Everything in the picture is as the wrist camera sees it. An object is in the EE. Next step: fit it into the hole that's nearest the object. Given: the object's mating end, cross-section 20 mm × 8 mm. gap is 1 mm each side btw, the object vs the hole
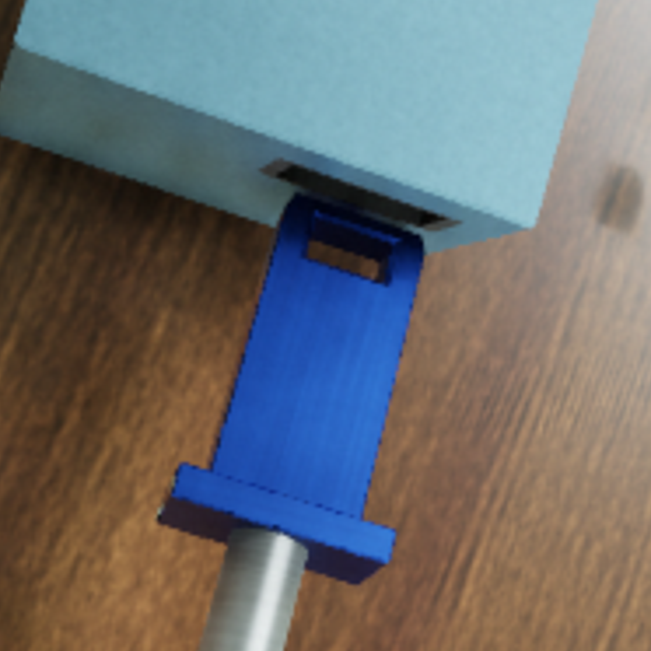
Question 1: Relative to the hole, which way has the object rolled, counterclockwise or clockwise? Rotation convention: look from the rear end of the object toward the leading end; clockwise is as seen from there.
Counterclockwise
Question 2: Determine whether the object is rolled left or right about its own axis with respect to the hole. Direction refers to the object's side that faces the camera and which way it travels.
Left
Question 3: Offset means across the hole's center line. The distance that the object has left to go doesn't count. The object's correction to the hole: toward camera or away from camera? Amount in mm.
Toward camera, 7 mm.
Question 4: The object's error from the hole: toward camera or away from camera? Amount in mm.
Away from camera, 7 mm.
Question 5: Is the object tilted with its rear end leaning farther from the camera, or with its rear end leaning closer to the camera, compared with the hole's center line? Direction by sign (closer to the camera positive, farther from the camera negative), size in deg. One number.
18
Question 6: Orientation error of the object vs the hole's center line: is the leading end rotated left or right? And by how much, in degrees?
Left, 1°
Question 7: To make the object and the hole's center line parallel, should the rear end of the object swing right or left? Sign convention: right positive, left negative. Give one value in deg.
-1
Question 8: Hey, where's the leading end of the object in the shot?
(353, 222)
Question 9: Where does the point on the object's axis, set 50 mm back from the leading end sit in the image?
(263, 564)
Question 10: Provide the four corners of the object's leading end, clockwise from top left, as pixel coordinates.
(294, 188), (426, 233), (410, 255), (282, 212)
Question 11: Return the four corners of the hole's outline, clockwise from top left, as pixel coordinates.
(273, 175), (293, 164), (447, 218), (420, 226)
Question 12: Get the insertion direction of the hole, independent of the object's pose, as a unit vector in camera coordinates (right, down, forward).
[0.28, -0.96, 0.06]
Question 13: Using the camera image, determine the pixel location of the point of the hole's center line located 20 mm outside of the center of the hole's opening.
(318, 341)
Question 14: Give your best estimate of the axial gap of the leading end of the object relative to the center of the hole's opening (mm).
2 mm
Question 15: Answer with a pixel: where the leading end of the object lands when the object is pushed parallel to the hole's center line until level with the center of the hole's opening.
(357, 207)
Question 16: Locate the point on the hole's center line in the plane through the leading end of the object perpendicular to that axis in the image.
(354, 212)
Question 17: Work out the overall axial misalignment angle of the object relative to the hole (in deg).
18°
